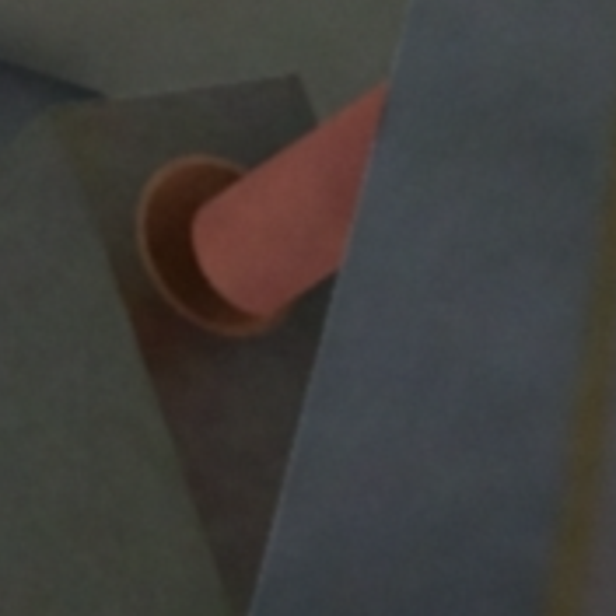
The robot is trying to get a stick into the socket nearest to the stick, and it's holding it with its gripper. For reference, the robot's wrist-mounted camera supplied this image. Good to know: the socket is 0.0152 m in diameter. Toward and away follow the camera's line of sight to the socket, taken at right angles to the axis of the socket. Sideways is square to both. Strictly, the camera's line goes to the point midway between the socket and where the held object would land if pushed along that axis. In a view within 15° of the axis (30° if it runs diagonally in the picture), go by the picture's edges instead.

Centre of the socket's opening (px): [221, 244]
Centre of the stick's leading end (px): [236, 259]
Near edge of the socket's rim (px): [165, 285]
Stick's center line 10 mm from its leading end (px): [317, 204]
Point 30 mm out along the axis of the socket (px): [415, 97]
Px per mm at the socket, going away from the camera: 8.9
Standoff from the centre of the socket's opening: 2.9 mm
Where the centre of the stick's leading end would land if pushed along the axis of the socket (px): [218, 272]

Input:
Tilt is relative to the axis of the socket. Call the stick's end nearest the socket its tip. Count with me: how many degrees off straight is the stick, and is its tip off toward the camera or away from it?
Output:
15 degrees, toward the camera.

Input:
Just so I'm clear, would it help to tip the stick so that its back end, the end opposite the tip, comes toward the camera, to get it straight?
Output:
Yes

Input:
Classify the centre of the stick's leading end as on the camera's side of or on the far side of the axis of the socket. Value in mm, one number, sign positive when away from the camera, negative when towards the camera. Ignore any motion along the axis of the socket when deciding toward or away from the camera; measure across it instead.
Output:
-2.0
